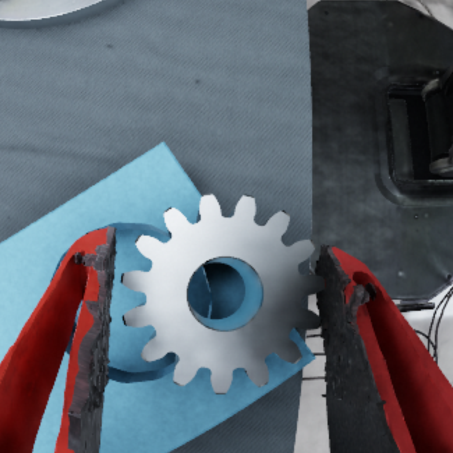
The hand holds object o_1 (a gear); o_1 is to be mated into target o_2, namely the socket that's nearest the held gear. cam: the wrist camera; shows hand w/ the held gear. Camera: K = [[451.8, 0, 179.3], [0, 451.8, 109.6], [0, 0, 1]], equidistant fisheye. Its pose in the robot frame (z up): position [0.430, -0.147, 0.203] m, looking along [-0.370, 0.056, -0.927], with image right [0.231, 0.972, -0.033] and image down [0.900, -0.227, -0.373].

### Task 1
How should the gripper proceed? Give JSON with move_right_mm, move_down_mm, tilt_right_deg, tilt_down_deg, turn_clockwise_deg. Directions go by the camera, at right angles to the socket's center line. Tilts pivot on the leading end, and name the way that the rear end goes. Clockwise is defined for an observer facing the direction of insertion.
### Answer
{"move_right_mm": -23.0, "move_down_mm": 3.5, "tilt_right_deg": -2, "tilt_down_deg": 0, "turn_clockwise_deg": 0}
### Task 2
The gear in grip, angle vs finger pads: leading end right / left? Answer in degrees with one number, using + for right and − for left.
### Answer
0
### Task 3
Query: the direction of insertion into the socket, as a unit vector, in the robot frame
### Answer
[0.00, 0.00, -1.00]
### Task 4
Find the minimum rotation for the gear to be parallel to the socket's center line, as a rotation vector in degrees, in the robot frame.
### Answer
[1, -1, 0]
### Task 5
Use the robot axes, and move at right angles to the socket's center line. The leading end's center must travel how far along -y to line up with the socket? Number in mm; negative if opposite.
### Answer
23.2
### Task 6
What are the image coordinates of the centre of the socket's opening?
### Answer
[127, 303]
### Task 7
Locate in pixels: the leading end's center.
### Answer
[216, 290]
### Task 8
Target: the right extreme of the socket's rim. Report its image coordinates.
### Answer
[212, 303]
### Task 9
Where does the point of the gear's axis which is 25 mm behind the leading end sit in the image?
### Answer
[225, 293]
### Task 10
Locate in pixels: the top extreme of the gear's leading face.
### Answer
[215, 210]
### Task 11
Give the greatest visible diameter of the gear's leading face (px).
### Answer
163 px
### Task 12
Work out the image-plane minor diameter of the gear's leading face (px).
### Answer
158 px
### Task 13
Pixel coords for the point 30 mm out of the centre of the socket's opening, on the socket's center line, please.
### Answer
[106, 309]
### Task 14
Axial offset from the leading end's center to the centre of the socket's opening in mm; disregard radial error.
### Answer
Unclear from nearly end-on: probably 1 to 15 mm. A look from the side would help.
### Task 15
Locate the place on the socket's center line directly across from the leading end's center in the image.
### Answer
[126, 303]
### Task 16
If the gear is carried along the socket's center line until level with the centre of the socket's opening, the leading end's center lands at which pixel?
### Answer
[215, 290]
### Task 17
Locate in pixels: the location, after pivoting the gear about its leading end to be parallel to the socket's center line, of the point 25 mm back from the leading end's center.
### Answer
[221, 293]
